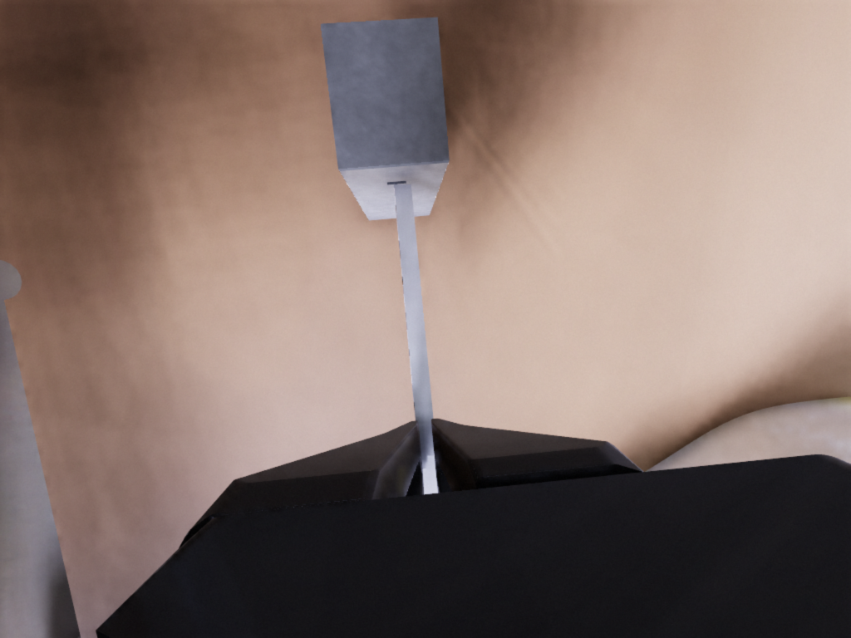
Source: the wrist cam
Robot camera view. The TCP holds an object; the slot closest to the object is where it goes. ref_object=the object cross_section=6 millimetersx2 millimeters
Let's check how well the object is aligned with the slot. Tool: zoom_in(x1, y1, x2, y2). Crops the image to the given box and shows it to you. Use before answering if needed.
zoom_in(330, 130, 470, 270)
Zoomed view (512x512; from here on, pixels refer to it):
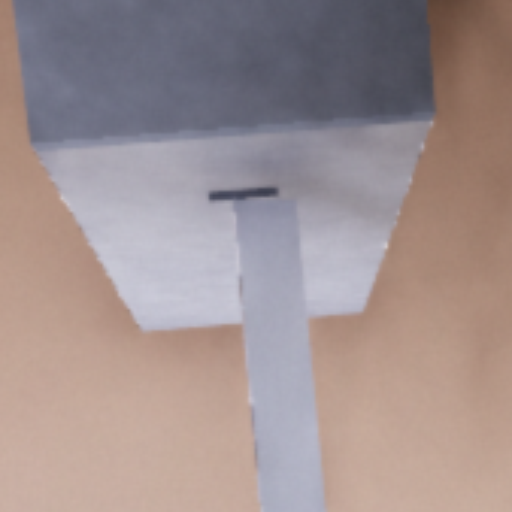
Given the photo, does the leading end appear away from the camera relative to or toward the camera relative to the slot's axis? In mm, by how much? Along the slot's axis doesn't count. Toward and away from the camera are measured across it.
Toward, 7.8 mm
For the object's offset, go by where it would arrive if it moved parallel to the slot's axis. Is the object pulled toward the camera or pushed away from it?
pulled
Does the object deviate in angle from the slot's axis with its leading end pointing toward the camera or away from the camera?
Away
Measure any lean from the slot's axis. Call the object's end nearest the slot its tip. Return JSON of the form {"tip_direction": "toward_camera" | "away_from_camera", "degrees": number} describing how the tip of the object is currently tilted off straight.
{"tip_direction": "away_from_camera", "degrees": 10}
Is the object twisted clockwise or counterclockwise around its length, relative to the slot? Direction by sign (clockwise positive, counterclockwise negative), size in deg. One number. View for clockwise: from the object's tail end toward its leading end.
6
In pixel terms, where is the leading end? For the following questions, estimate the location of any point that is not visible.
(263, 204)
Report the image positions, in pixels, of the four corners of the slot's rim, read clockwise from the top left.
(207, 192), (278, 186), (278, 195), (209, 201)
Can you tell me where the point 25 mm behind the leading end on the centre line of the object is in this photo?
(288, 459)
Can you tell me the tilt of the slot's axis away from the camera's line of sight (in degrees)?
74°
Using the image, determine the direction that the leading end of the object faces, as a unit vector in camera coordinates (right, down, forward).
[-0.10, -0.99, 0.05]
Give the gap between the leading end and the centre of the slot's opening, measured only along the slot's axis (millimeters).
3.4 mm
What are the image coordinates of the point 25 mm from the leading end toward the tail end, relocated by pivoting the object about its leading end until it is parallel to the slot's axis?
(290, 466)
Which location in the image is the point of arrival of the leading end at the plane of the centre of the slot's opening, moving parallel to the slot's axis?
(260, 167)
